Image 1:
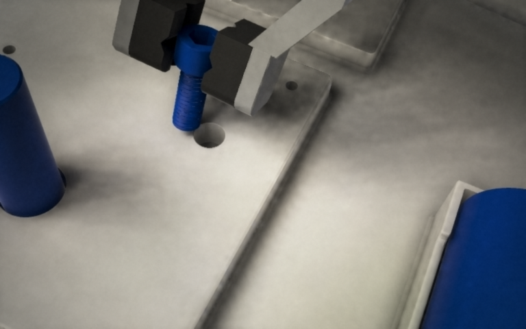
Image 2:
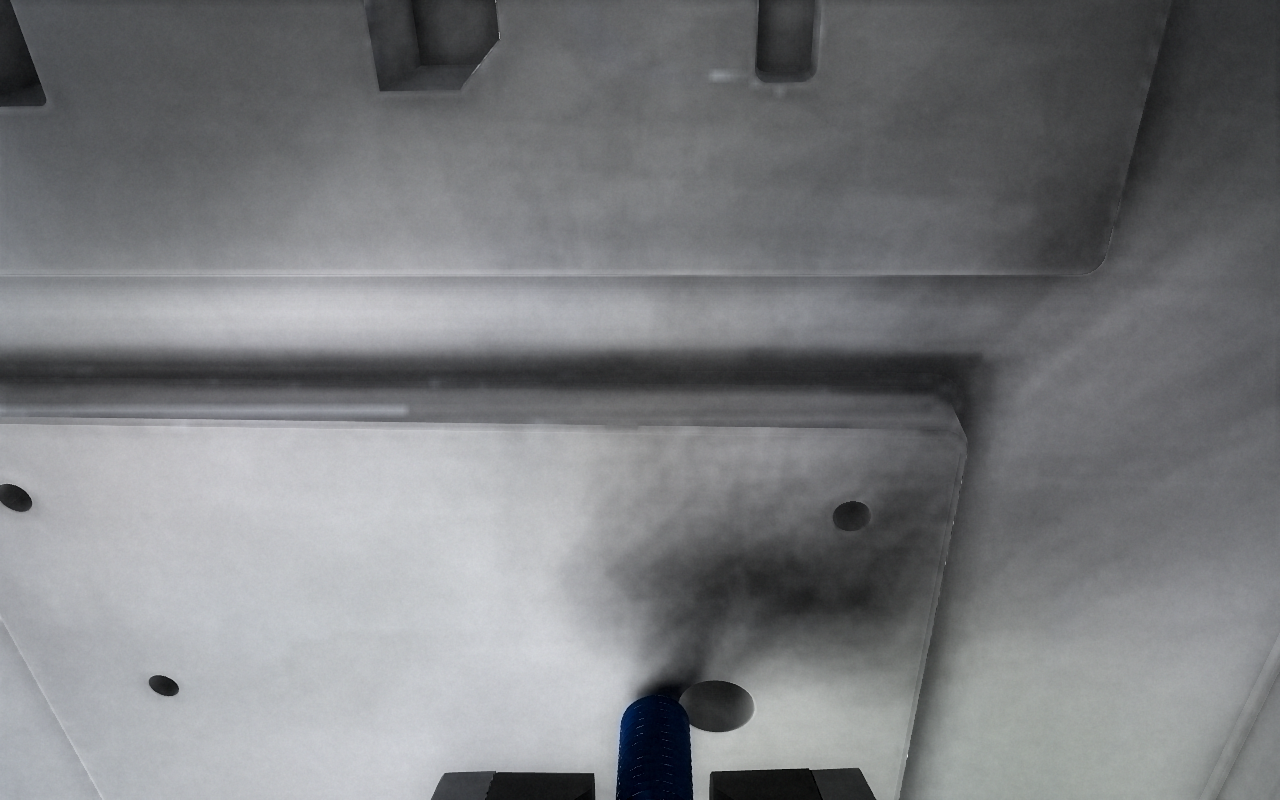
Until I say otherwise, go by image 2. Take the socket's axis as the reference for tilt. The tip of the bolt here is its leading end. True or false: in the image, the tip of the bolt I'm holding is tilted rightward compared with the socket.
False
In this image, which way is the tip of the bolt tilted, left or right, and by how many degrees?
Left, 3 degrees
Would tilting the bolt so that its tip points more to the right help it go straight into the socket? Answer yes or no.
yes
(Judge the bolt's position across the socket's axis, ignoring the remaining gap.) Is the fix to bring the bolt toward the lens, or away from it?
Toward the lens, 0.7 mm.
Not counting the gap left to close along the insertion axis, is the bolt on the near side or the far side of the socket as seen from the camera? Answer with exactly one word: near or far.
far
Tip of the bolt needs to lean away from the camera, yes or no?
No
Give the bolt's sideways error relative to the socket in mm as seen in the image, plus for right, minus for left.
-7.2 mm
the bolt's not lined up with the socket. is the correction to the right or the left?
to the right
